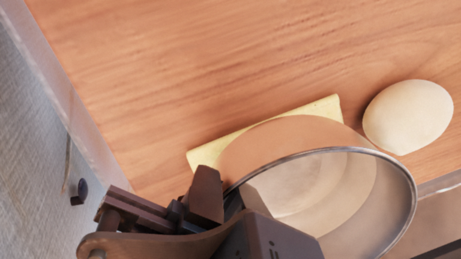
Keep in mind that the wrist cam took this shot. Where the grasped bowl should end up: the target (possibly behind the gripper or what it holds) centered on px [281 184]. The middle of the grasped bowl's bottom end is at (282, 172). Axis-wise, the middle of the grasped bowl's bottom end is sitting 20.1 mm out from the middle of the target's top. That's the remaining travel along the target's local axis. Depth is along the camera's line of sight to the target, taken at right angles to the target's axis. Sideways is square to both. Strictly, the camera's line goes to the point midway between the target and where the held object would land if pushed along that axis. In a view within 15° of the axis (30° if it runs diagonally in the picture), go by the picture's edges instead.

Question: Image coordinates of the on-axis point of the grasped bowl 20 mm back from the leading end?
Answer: (292, 195)

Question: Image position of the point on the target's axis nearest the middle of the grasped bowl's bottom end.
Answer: (291, 202)

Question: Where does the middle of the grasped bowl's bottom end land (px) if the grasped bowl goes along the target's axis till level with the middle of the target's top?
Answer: (272, 155)

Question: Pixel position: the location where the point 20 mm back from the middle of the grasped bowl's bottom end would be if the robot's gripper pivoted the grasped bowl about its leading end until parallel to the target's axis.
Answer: (293, 192)

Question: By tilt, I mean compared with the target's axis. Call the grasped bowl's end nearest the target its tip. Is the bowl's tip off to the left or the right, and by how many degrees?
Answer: The right, 6°

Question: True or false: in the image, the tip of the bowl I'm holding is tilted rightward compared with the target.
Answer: True

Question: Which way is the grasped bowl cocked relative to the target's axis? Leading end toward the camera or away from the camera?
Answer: Toward

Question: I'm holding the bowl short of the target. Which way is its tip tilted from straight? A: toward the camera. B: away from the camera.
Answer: A

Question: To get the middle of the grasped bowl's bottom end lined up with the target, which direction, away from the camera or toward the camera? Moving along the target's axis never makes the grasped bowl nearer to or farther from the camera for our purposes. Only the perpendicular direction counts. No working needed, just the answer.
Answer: Away

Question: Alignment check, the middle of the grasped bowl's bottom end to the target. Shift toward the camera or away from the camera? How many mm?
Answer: 26.1 mm away
